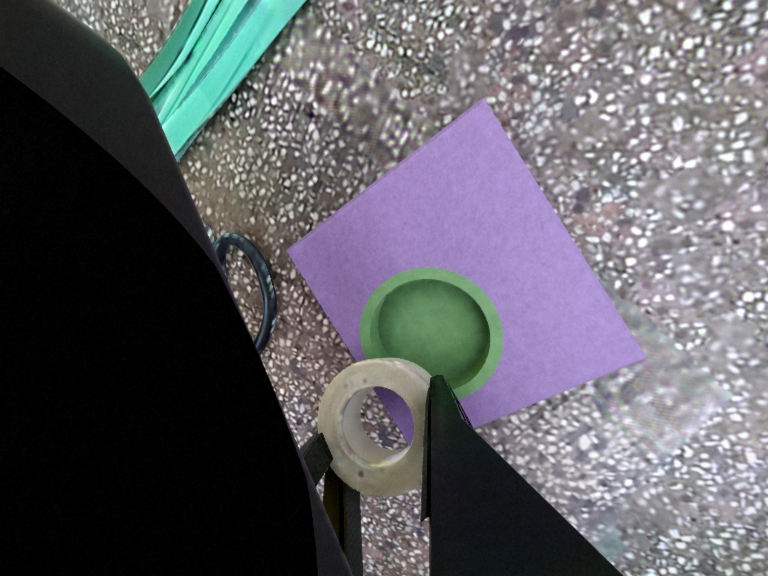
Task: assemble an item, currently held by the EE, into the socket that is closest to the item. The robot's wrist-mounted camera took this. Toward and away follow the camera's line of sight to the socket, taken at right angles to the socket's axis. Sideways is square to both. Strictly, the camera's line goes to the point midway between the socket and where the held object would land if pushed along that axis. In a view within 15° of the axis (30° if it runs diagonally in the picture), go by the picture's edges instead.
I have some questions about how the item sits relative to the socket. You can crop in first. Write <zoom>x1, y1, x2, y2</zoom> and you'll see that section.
<zoom>230, 90, 610, 470</zoom>
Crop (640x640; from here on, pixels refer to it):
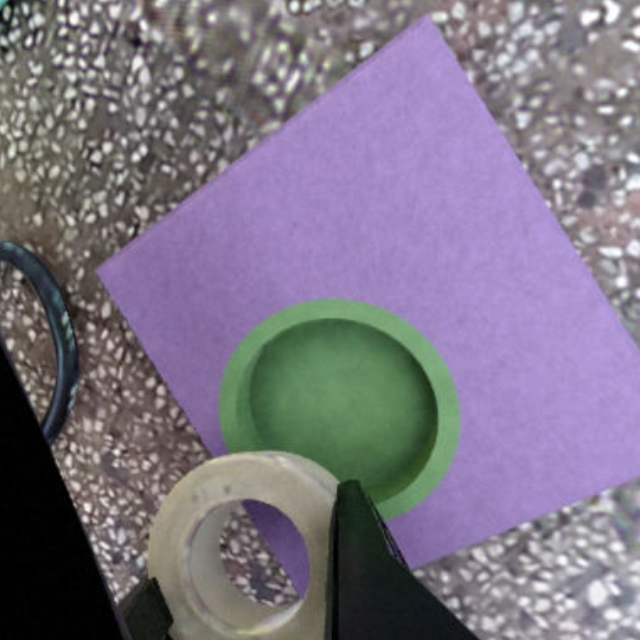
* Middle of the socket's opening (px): [331, 416]
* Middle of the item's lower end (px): [272, 547]
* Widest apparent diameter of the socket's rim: 205 px
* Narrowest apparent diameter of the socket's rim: 188 px
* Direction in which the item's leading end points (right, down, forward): [0.30, 0.19, 0.94]
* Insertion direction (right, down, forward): [0.27, -0.17, 0.95]
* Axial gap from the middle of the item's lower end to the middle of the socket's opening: 9.3 mm
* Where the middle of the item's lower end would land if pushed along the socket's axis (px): [281, 525]
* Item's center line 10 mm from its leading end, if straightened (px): [259, 574]

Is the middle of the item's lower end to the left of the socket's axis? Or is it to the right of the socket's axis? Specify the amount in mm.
Left, 0.2 mm

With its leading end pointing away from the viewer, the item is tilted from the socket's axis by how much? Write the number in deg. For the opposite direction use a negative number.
18

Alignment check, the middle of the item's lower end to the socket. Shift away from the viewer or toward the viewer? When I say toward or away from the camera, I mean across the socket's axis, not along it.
Toward

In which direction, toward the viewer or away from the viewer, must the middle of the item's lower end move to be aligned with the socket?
Toward

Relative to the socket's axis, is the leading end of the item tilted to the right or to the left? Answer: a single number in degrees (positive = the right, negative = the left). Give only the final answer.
10

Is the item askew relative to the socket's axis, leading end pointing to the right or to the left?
Right
